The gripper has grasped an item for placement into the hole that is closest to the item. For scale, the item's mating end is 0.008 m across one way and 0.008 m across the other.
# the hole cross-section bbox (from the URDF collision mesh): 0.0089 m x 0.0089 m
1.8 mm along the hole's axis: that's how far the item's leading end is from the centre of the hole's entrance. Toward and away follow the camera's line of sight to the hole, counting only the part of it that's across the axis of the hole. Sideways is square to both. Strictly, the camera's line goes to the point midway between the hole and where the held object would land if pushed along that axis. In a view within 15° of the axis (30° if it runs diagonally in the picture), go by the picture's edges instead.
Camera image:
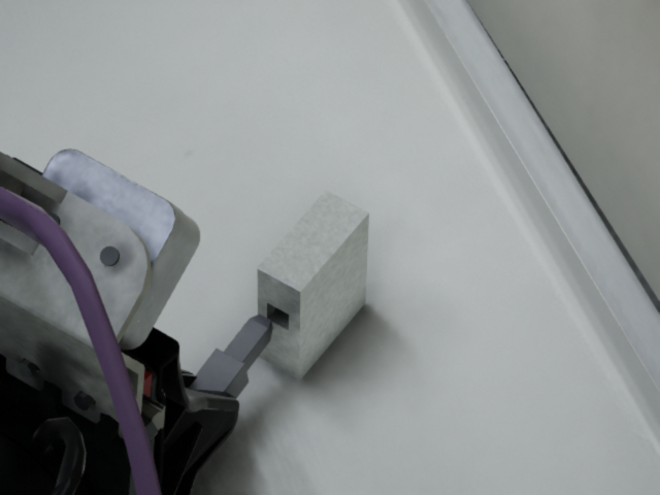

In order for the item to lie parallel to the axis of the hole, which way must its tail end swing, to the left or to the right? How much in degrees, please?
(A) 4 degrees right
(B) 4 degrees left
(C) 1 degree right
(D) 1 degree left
B
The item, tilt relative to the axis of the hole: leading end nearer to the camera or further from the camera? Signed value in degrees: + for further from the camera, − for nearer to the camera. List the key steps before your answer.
If it were straight, the item would be seen about 60° from end-on
It's seen about 67° from end-on
Its tail end leans 67 - 60 = 7° further from the camera, so its leading end points nearer to the camera
Final answer: -7
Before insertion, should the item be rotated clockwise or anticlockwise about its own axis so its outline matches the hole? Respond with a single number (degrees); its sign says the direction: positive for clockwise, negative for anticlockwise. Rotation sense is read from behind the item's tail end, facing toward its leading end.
1
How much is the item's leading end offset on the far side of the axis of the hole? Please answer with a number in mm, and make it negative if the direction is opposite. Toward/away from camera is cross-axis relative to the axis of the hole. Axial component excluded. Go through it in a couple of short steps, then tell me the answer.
Leading end at (266,320), hole at (277,316)
Gap along the axis ≈ 1.8 mm
Pushed straight in, it lands at (269,317)
Its miss has a component of 6.0 px further from the camera
Scale that way ≈ 1.49 px/mm
Offset = 6.0 / 1.49 = 4.0 mm
Final answer: 4.0
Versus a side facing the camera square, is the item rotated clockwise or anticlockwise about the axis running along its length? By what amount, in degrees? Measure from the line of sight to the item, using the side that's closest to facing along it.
23 degrees anticlockwise
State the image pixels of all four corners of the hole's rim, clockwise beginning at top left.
(266,302), (288,314), (288,330), (267,318)
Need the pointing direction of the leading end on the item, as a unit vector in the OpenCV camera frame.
[0.55, -0.72, 0.42]
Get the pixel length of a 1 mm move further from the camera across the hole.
1.5
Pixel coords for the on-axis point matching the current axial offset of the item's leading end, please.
(274,320)
